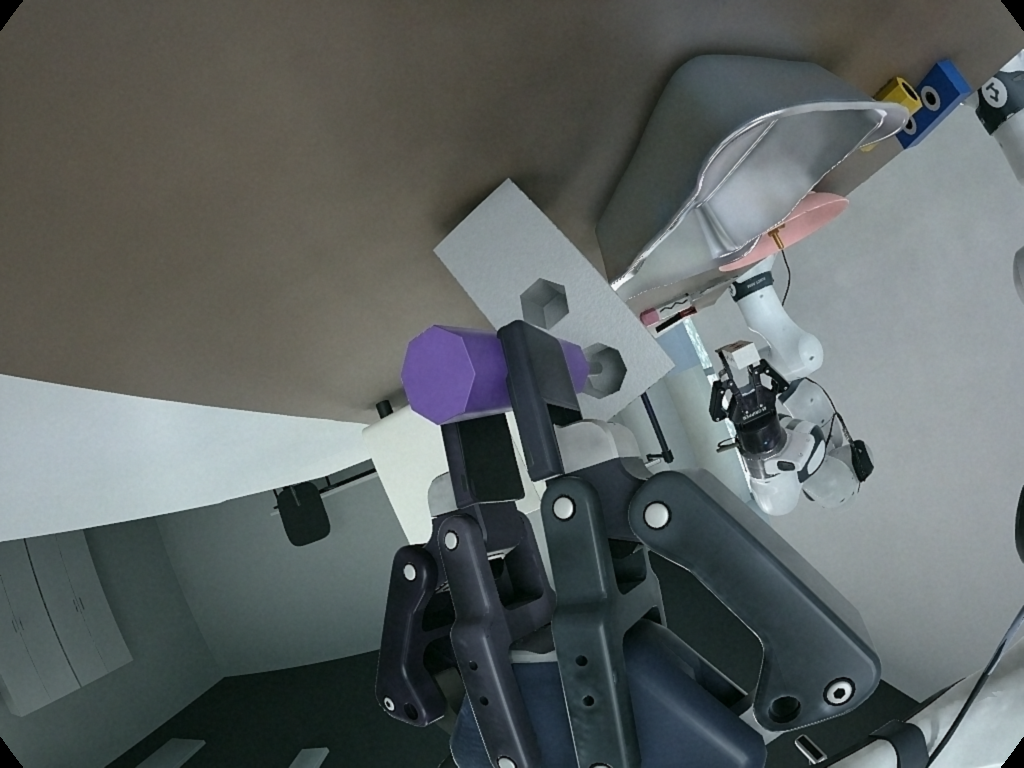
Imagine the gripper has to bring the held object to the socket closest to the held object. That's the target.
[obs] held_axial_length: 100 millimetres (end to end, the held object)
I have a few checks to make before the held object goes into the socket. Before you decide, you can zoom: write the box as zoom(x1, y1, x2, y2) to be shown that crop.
zoom(540, 320, 650, 430)
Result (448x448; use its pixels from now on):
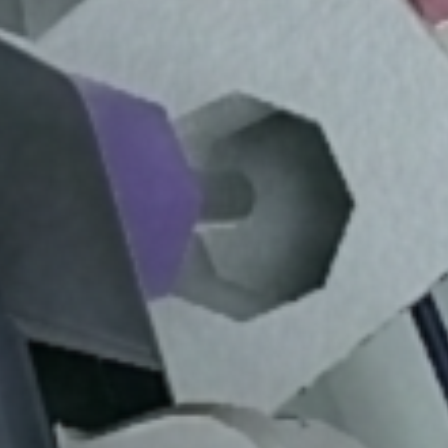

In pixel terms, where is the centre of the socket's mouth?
(239, 206)

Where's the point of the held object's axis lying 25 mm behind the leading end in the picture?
(135, 200)

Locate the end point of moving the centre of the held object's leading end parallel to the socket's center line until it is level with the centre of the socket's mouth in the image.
(234, 197)

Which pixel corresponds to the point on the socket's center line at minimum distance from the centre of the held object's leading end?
(235, 206)

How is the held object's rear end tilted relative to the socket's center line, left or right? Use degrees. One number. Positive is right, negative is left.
-11

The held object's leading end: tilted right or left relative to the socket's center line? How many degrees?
Right, 11°

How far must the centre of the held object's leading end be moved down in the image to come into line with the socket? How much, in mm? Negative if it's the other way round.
1.0

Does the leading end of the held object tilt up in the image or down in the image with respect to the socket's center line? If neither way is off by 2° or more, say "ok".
ok
